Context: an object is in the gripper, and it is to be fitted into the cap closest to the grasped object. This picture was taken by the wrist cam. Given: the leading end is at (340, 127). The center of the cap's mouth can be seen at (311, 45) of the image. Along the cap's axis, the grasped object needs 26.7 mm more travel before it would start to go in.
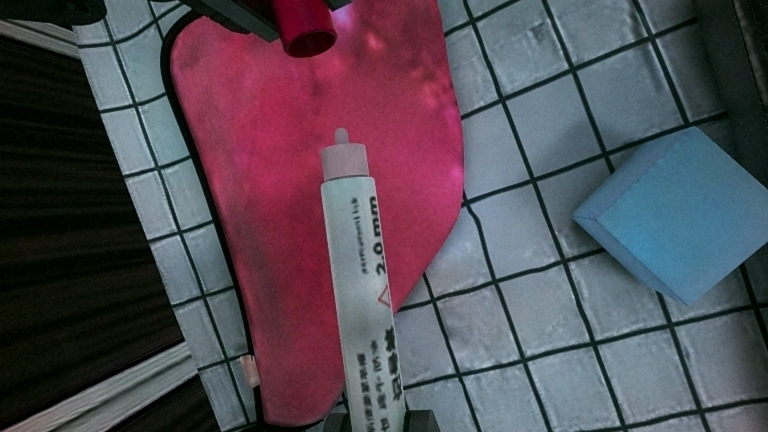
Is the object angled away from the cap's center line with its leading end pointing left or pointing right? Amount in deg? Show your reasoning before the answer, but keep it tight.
Leading end at (340, 127)
50 mm back along its center line: (364, 306)
If it were straight, that would be at (395, 297)
The difference has a component of 32.6 px left
At about 3.62 px/mm, that's 32.6 / 3.62 = 9.0 mm
Its tail end leans asin(9.0 / 50) = 10° that way, so its leading end points right
Answer: 10 degrees right
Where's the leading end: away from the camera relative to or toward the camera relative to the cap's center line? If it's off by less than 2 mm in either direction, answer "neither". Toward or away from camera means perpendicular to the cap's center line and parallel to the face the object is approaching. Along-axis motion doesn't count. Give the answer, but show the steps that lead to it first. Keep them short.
Leading end at (340, 127), cap at (311, 45)
Gap along the axis ≈ 26.7 mm
Pushed straight in, it lands at (310, 37)
Its miss has a component of 7.5 px toward the camera
Scale that way ≈ 1.68 px/mm
Offset = 7.5 / 1.68 = 4.5 mm
Answer: Toward
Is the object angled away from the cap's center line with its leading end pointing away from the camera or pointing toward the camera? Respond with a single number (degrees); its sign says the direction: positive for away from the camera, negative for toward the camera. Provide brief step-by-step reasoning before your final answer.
If it were straight, the object would be seen about 76° from end-on
It's seen about 74° from end-on
Its tail end leans 76 - 74 = 2° toward the camera, so its leading end points away from the camera
Answer: 2
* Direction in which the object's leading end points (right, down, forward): [-0.14, -0.99, 0.04]
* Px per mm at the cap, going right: 3.4
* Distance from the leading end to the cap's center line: 4.5 mm
